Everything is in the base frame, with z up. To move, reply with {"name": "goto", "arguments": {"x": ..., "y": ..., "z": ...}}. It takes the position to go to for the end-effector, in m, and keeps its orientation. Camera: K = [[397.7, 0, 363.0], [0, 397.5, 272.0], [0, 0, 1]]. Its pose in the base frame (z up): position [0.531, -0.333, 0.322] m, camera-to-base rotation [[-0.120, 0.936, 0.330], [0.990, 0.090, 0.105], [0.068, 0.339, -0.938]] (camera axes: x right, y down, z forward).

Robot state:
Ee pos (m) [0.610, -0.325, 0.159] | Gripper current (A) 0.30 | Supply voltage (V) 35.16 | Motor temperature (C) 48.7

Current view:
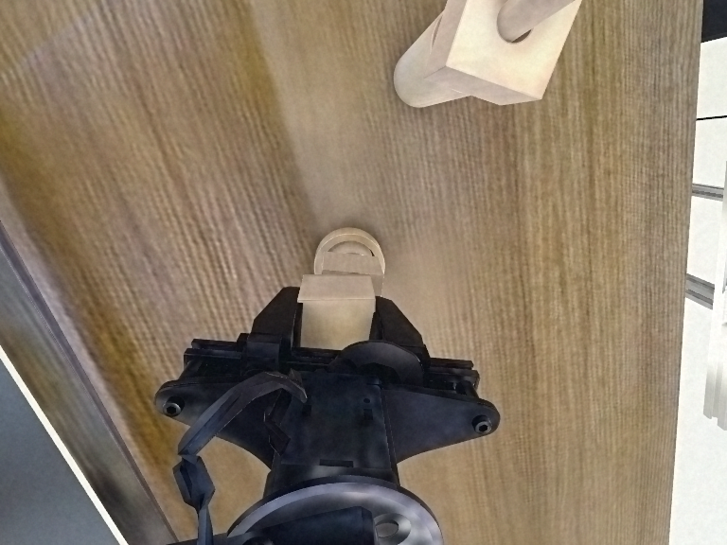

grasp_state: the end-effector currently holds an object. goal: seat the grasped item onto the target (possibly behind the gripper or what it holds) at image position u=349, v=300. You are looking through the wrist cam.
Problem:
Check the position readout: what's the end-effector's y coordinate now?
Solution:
-0.325
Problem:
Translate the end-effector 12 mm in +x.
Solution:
{"name": "goto", "arguments": {"x": 0.622, "y": -0.325, "z": 0.159}}
